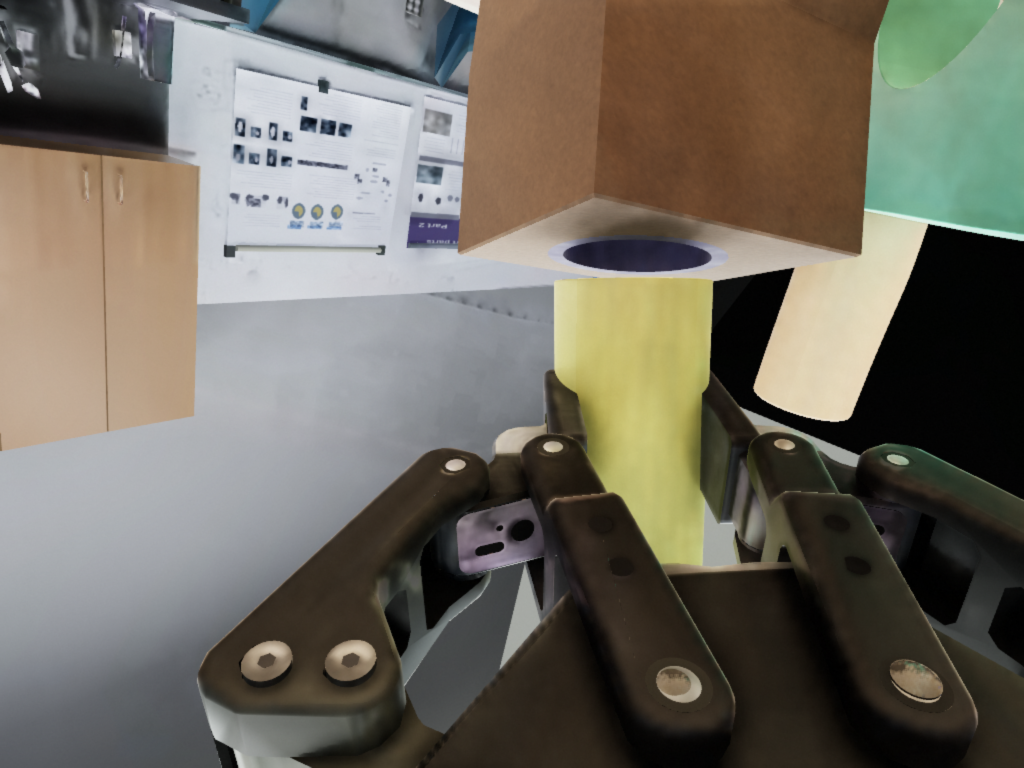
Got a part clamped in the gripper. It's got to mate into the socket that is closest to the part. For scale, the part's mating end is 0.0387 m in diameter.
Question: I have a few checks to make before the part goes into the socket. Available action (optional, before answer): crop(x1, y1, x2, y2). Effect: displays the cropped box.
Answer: crop(300, 80, 850, 630)
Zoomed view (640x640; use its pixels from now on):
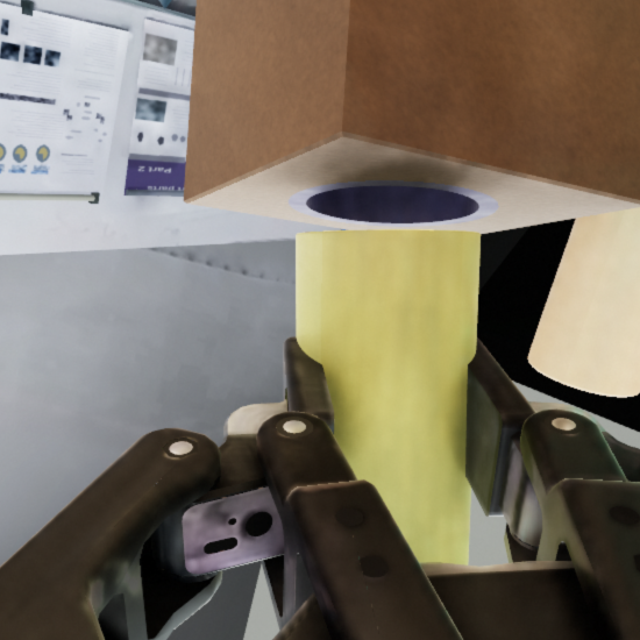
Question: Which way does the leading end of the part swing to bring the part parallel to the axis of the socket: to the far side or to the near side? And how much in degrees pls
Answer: far side, 8°
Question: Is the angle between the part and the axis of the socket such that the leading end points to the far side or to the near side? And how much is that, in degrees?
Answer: near side, 8°
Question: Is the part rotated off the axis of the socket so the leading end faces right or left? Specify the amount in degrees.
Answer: left, 2°
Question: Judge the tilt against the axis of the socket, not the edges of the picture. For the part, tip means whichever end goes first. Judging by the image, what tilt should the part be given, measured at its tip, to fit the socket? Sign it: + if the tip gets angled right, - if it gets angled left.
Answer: 2°
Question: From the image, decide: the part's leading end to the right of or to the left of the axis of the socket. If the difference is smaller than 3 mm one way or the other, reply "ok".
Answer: ok
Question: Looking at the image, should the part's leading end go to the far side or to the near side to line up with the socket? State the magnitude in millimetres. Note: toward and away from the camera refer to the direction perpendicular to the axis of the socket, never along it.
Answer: far side, 23.7 mm
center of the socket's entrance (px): (391, 206)
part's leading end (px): (385, 233)
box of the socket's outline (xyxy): [306, 185, 478, 223]
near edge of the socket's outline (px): (392, 185)
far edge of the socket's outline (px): (389, 223)
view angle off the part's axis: 88°
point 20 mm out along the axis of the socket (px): (385, 289)
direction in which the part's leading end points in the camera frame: [0.00, -0.99, -0.12]
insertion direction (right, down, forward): [0.06, -1.00, 0.01]
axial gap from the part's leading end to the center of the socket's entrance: 10.7 mm
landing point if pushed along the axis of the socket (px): (388, 182)
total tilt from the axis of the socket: 8°
